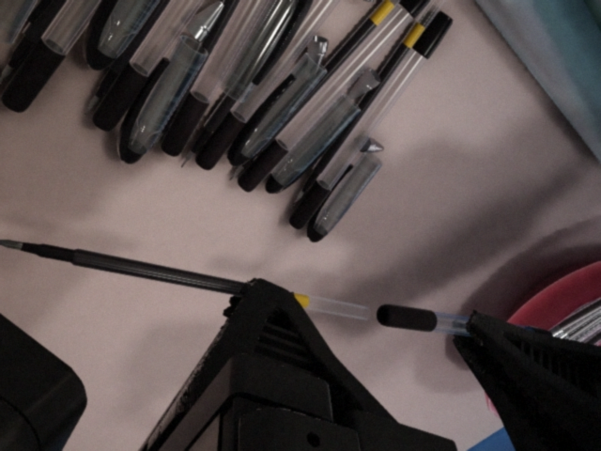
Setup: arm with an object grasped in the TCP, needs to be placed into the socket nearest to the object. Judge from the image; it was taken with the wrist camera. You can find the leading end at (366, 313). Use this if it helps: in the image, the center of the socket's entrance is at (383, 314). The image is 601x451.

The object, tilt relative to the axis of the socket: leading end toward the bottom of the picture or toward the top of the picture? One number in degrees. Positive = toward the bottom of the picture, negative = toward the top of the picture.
1

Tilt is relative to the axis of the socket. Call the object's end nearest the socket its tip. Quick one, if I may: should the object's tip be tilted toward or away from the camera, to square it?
Toward

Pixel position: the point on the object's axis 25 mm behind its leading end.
(318, 304)

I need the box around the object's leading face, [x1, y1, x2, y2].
[361, 306, 371, 320]

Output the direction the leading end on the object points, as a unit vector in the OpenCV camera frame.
[0.81, 0.24, 0.54]

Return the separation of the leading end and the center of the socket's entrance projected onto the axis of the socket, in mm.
8.7

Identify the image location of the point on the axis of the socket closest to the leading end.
(367, 311)

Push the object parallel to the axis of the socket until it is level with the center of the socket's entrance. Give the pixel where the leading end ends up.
(382, 316)
